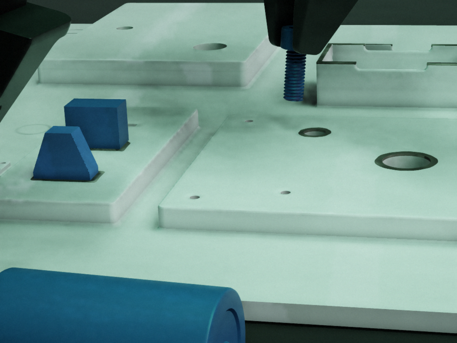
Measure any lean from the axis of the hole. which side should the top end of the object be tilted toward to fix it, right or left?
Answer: left

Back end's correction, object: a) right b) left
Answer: b

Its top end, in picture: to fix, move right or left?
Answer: left

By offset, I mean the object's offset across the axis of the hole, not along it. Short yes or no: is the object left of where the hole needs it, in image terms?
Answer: Yes

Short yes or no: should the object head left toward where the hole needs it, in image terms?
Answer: No

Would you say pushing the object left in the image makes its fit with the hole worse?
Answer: Yes

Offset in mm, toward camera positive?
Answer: -3 mm

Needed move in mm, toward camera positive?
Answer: 3 mm

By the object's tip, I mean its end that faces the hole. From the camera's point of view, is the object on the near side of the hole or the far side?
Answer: The far side.
